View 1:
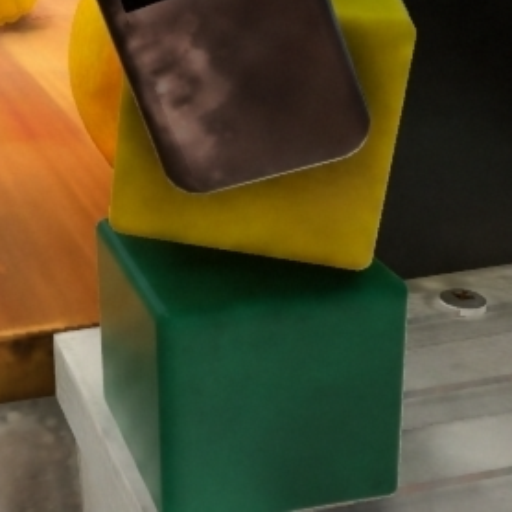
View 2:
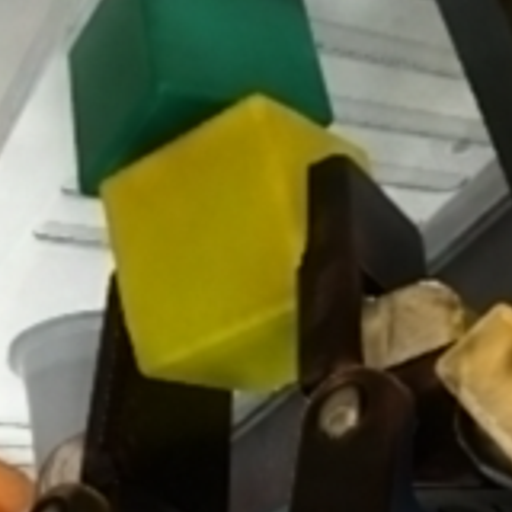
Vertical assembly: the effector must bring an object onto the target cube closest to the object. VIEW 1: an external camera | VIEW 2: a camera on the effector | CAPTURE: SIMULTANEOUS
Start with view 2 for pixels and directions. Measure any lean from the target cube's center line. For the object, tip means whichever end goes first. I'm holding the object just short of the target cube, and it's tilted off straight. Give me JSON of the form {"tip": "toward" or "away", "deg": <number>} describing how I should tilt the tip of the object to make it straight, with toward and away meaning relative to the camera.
{"tip": "away", "deg": 5}
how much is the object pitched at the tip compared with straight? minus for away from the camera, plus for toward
+5°
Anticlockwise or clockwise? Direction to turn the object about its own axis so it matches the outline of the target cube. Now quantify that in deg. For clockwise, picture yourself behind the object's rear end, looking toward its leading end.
24° anticlockwise
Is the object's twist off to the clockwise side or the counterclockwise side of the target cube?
clockwise
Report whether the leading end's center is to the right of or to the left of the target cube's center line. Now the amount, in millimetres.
4.1 mm right
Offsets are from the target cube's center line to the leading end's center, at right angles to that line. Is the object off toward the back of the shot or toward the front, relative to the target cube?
Toward the front
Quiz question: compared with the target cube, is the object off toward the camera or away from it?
Toward it
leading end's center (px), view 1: (238, 206)
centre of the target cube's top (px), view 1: (238, 243)
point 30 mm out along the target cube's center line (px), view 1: (242, 6)
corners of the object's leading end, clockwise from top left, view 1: (136, 151), (355, 181), (370, 277), (103, 235)
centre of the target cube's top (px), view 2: (206, 163)
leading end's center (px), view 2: (235, 164)
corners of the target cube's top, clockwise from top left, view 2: (160, 89), (340, 121), (244, 223), (77, 202)
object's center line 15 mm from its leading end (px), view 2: (260, 257)
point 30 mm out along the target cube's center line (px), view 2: (242, 348)
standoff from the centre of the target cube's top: 2.9 mm
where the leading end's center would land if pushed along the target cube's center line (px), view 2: (232, 147)
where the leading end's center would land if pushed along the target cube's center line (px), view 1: (238, 227)
